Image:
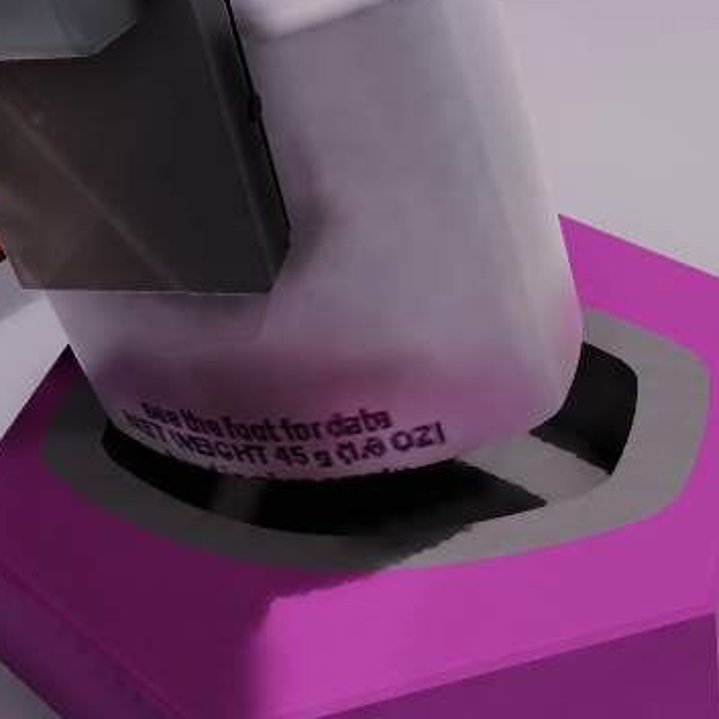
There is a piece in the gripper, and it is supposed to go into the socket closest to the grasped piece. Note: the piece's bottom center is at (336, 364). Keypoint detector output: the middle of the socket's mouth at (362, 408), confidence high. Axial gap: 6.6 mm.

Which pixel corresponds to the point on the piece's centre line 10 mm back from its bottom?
(305, 286)

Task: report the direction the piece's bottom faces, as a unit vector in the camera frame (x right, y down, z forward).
[0.31, 0.68, 0.66]

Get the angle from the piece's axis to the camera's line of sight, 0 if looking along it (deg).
49.4°

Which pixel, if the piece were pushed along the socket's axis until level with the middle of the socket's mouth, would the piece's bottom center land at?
(348, 418)

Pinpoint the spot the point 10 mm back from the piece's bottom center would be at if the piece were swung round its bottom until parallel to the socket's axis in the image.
(318, 277)

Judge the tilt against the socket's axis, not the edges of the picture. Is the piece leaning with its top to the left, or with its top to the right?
Top to the left

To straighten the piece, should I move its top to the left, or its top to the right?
Top to the right

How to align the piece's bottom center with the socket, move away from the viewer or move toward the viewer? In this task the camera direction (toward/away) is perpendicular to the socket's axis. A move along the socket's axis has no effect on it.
away

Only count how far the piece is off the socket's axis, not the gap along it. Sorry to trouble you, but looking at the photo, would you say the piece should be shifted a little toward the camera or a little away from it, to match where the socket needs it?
away

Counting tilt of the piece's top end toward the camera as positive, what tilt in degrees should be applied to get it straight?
-4.9°
